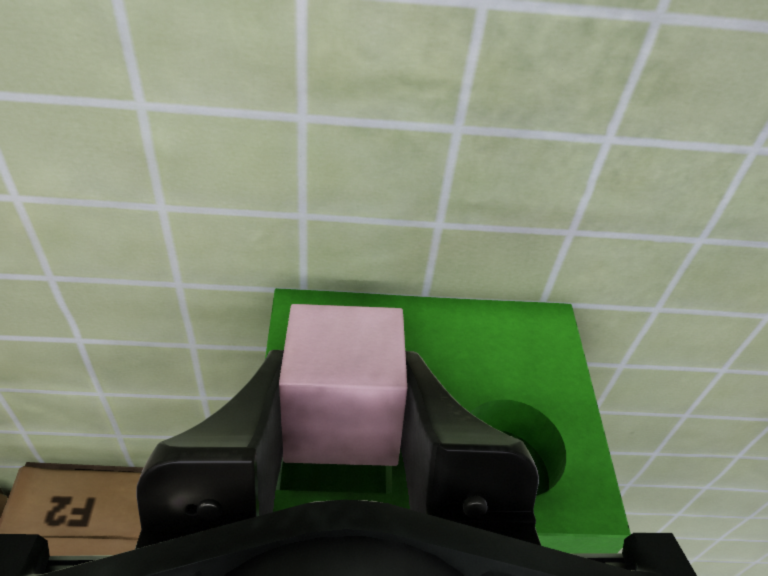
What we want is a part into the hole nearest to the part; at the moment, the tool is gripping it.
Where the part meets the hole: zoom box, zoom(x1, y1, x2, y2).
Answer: zoom(200, 336, 440, 576)
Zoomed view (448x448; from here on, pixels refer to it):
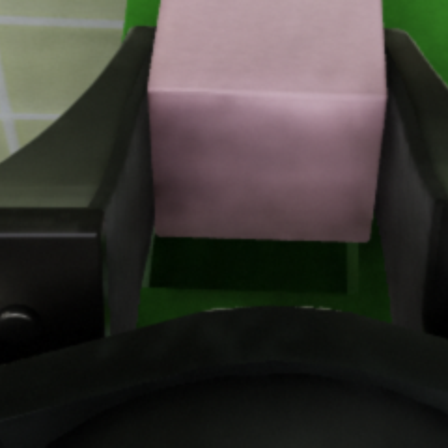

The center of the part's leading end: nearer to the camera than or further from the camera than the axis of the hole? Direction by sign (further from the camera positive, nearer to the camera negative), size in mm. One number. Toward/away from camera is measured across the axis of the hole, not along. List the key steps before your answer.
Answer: Leading end at [266, 158], hole at [254, 192]
Gap along the axis ≈ 4.9 mm
Pushed straight in, it lands at [265, 173]
Its miss has a component of 20.4 px further from the camera
Scale that way ≈ 5.1 px/mm
Offset = 20.4 / 5.1 = 4.0 mm
Final answer: +4.0

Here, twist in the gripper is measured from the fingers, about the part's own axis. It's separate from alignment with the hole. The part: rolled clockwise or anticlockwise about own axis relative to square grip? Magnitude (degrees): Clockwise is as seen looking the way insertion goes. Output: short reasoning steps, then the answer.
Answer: Across its leading end, its midline runs from [165, 155] to [366, 161]
Square in the fingers, that would run from [164, 157] to [366, 160]
So it's rolled about 1° clockwise
Final answer: Clockwise, 1 degree

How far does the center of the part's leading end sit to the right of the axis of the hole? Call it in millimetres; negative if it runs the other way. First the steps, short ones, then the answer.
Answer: Leading end at [266, 158], hole at [254, 192]
Gap along the axis ≈ 4.9 mm
Pushed straight in, it lands at [265, 173]
Its miss has a component of 9.3 px to the right
Scale that way ≈ 5.7 px/mm
Offset = 9.3 / 5.7 = 1.6 mm
Final answer: +1.6

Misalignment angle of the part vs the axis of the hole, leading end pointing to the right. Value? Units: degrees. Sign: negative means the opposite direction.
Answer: +2

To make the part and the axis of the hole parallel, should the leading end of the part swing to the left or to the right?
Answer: Left

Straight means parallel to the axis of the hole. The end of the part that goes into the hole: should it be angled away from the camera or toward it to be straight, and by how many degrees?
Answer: Away from the camera, 10°

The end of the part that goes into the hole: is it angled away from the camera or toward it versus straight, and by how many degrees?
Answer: Toward the camera, 10°

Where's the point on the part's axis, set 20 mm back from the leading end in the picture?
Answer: [269, 78]

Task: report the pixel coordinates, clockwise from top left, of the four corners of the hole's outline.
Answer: [159, 100], [356, 109], [358, 294], [139, 287]

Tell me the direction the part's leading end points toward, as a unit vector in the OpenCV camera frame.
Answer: [-0.06, 0.79, 0.61]

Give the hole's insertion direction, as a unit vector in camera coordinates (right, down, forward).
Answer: [-0.09, 0.66, 0.74]

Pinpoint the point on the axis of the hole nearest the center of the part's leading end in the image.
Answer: [255, 178]

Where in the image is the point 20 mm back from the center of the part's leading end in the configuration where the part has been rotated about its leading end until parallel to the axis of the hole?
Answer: [271, 95]
